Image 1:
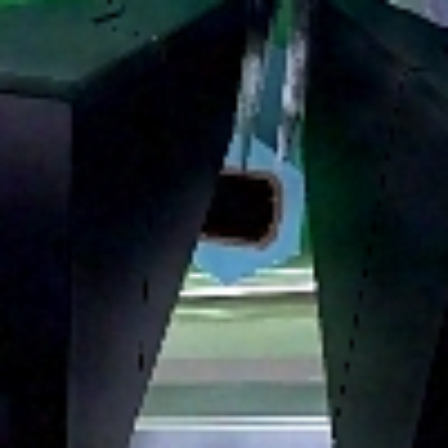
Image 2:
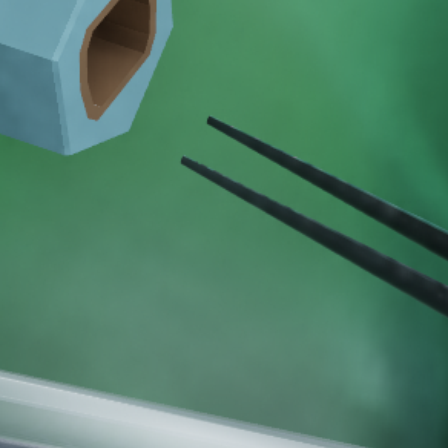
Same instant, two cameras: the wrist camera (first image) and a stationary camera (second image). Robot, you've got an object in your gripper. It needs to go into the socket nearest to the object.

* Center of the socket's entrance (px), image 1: x=234, y=206
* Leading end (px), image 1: x=260, y=168
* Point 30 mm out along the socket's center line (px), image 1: x=231, y=213
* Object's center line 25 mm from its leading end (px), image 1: x=266, y=124
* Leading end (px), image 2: x=195, y=139
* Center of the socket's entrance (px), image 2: x=119, y=42
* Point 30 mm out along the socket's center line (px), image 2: x=371, y=125
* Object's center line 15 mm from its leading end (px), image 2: x=315, y=203
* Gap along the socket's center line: 11 mm
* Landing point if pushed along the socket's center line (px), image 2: x=108, y=110
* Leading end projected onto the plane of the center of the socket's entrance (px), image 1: x=260, y=168
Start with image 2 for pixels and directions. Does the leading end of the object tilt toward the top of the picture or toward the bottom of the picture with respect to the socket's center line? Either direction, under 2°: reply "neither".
Up
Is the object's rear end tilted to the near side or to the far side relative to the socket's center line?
Far side
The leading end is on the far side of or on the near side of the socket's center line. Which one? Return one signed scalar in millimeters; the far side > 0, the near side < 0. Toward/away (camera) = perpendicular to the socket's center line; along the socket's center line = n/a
3
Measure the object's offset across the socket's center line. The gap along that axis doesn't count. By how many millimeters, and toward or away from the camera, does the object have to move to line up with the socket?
3 mm toward the camera.
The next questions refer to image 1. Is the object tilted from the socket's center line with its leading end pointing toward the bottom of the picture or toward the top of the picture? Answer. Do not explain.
Down
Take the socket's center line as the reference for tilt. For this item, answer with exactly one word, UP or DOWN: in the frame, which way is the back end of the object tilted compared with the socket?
UP
